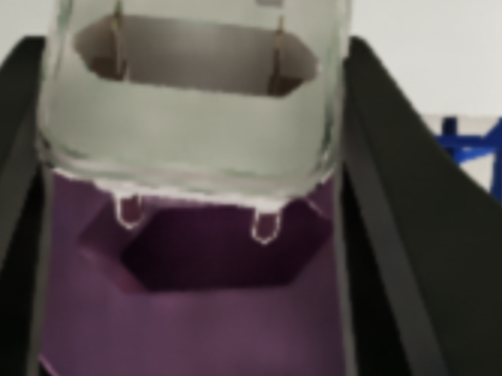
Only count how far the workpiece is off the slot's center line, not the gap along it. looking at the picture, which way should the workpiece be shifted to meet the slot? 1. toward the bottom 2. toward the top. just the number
1
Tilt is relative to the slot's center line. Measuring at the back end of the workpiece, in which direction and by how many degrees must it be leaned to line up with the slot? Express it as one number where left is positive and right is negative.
+9°
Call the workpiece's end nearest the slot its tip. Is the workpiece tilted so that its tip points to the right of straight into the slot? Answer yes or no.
no
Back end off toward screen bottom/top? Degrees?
Toward screen top, 22°
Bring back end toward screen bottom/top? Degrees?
Toward screen bottom, 22°
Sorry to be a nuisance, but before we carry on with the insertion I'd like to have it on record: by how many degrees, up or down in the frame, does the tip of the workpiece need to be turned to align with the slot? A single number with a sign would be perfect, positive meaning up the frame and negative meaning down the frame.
+22°
